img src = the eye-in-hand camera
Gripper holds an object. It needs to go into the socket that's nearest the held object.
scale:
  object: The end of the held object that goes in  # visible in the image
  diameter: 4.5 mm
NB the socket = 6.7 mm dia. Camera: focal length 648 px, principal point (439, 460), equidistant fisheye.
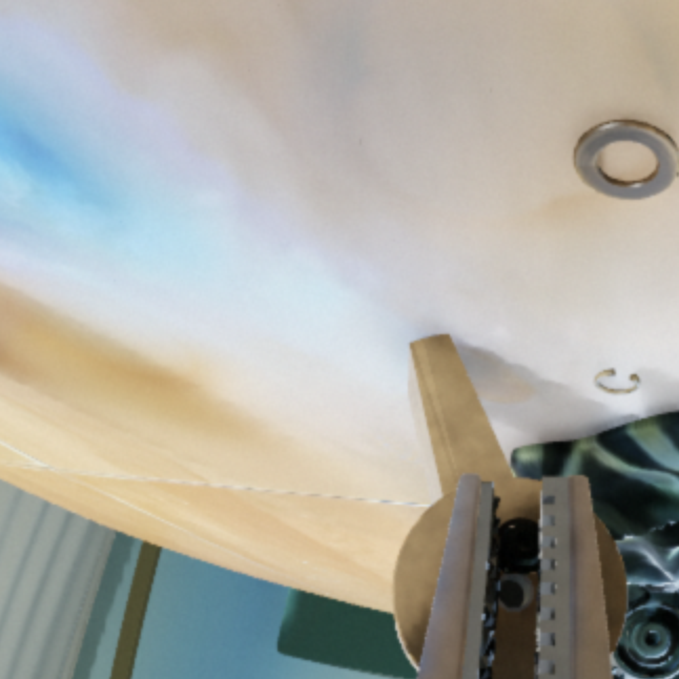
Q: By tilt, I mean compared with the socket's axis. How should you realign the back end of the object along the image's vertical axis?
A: Tilt it down
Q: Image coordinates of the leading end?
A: (509, 563)
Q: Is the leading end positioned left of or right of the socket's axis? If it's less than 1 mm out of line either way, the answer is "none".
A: left
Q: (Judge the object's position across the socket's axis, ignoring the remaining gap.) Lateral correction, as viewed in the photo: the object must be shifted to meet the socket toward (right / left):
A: Right
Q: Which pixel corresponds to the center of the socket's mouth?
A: (514, 591)
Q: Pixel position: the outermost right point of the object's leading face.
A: (521, 563)
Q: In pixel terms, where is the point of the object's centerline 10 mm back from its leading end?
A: (523, 543)
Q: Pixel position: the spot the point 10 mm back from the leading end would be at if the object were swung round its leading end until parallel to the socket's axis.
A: (519, 552)
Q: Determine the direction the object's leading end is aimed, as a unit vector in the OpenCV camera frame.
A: [-0.14, 0.46, 0.87]
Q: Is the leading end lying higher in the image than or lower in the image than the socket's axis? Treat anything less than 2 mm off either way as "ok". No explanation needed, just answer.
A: higher
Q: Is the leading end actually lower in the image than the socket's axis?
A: no
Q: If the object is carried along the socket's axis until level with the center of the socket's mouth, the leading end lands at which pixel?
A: (496, 577)
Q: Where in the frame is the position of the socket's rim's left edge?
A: (497, 591)
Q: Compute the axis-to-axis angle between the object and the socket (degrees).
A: 10 degrees
